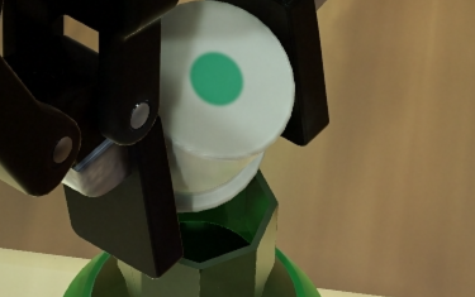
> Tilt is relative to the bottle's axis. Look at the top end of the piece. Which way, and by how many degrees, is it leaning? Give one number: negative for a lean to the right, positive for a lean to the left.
-19°
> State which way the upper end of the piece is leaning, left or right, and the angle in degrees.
Right, 19 degrees
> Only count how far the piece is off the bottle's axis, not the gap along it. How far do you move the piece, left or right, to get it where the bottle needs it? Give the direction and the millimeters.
5.0 mm right
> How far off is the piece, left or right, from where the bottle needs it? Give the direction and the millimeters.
5.0 mm left
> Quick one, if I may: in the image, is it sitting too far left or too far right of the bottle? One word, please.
left
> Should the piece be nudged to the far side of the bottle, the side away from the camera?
No
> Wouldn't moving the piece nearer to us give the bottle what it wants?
Yes
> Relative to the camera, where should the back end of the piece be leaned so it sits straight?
Away from the camera
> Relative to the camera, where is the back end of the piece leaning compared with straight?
Toward the camera
